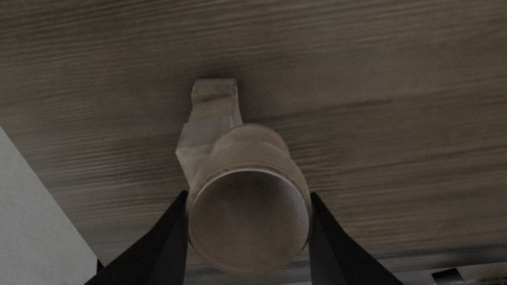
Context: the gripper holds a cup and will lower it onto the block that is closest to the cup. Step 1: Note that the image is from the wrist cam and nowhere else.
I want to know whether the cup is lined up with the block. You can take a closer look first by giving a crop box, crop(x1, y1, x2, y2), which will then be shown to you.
crop(150, 15, 420, 285)
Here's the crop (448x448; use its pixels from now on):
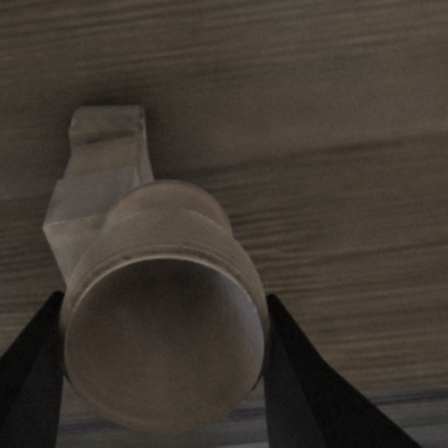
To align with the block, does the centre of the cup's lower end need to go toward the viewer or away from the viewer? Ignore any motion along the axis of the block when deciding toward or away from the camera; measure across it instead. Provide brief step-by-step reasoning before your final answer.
Leading end at (165, 242), block at (97, 255)
Gap along the axis ≈ 6.4 mm
Pushed straight on, it lands at (165, 230)
Its miss has a component of 32.2 px toward the viewer
Scale that way ≈ 2.47 px/mm
Offset = 32.2 / 2.47 = 13.0 mm
Answer: away
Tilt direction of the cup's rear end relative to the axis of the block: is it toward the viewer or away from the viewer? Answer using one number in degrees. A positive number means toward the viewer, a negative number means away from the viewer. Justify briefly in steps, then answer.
Leading end at (165, 242)
50 mm back along its center line: (163, 330)
If it were straight, that would be at (160, 371)
The difference has a component of 36.4 px toward the viewer
At about 3.02 px/mm, that's 36.4 / 3.02 = 12.1 mm
Its rear end leans asin(12.1 / 50) = 14° that way, so its leading end points away from the viewer
Answer: +14
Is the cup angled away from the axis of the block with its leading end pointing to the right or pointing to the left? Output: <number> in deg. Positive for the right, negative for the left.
+1
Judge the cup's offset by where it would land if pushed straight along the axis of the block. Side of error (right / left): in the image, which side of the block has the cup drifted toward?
Right
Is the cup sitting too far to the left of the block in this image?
No
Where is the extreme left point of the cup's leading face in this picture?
(98, 234)
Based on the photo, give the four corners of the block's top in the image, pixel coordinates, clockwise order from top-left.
(39, 226), (129, 210), (151, 282), (68, 294)
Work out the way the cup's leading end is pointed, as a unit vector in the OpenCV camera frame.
[0.00, -0.35, 0.94]
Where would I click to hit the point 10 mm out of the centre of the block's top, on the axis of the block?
(93, 275)
